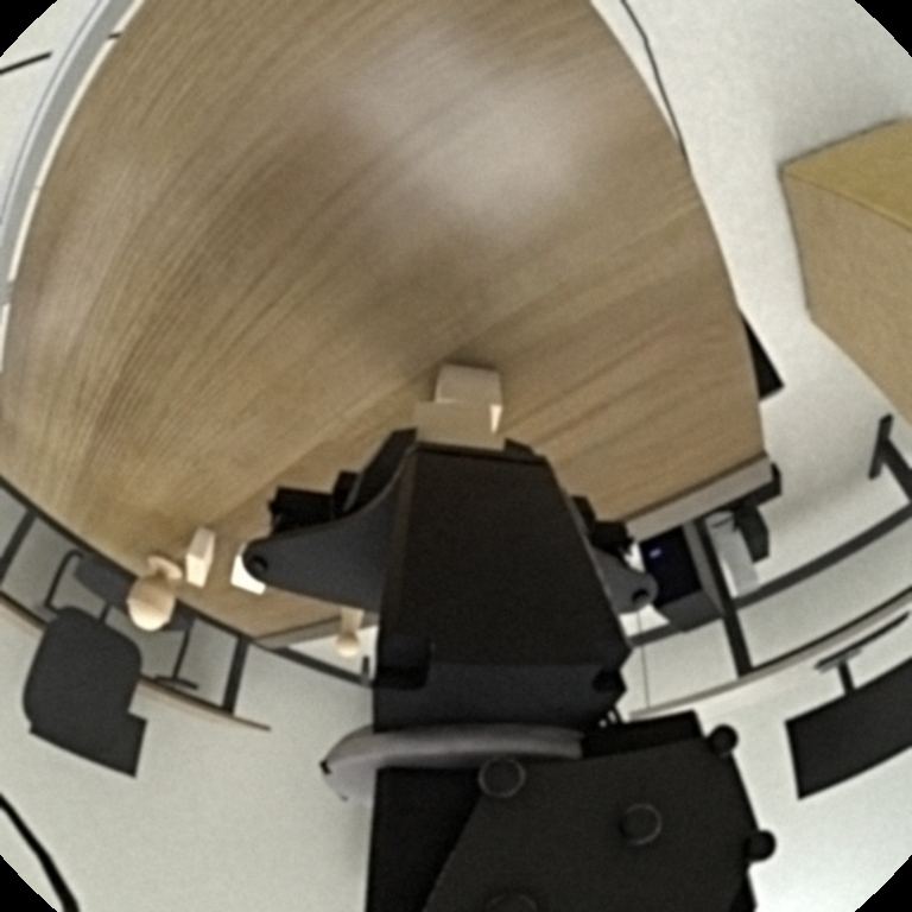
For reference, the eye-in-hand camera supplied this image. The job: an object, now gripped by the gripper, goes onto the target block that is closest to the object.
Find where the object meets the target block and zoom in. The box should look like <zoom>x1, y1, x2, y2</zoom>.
<zoom>330, 260, 570, 500</zoom>
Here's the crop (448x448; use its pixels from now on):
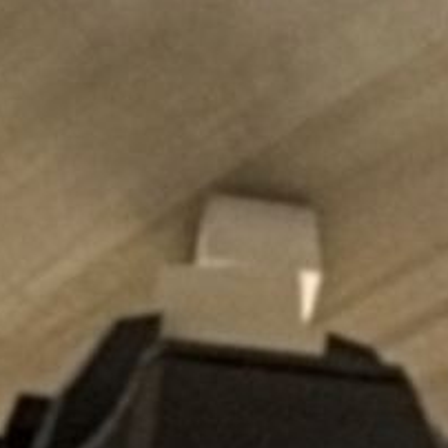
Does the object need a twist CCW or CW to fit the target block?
It needs a 12° twist CW.
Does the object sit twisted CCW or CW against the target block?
It sits twisted 12° CCW.
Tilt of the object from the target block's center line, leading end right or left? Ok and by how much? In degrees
right, 1°
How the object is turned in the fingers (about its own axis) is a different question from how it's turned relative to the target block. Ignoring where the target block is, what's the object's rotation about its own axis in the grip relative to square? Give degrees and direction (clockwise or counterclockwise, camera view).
10° counterclockwise
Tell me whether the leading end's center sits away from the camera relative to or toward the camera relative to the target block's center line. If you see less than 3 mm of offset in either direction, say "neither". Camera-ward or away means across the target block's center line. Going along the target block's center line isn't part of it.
toward
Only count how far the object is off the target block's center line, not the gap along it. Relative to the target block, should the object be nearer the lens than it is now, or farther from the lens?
Farther
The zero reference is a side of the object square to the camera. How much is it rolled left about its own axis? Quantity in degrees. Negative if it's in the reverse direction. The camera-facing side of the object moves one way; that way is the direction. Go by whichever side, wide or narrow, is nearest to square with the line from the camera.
+4
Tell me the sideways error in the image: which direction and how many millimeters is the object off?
Left, 4 mm
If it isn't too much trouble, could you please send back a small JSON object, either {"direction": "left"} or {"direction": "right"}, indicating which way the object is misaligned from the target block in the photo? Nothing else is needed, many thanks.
{"direction": "left"}
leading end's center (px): [232, 317]
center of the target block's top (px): [252, 310]
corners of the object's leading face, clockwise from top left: [159, 264], [301, 262], [299, 364], [172, 366]
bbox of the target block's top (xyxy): [187, 256, 322, 358]
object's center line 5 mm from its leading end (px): [232, 333]
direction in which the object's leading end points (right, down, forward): [0.02, -0.69, 0.72]
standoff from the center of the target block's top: 22 mm
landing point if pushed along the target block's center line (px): [234, 254]
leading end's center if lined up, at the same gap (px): [252, 374]
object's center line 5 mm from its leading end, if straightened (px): [232, 333]
